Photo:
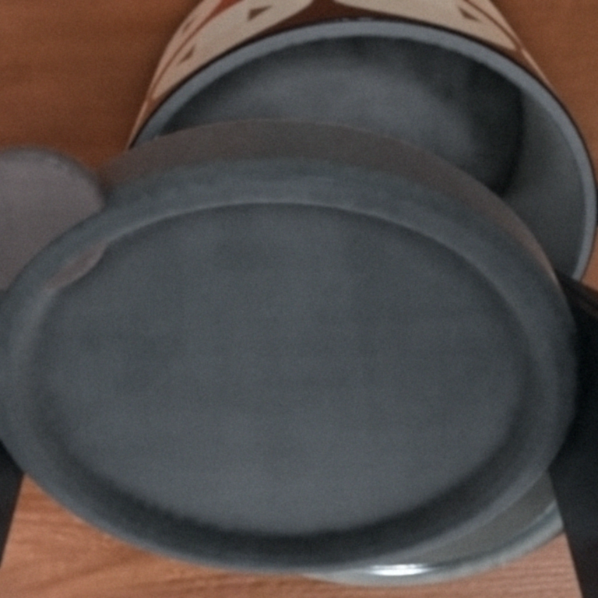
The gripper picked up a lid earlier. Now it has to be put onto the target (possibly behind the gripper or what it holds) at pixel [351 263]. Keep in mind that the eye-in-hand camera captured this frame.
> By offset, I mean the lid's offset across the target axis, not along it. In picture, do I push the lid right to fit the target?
Yes
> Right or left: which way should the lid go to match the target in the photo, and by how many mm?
Right, 9.3 mm
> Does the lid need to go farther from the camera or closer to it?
Closer to the camera, by 6.6 mm.
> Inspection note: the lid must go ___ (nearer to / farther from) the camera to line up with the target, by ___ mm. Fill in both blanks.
Nearer to, 6.6 mm
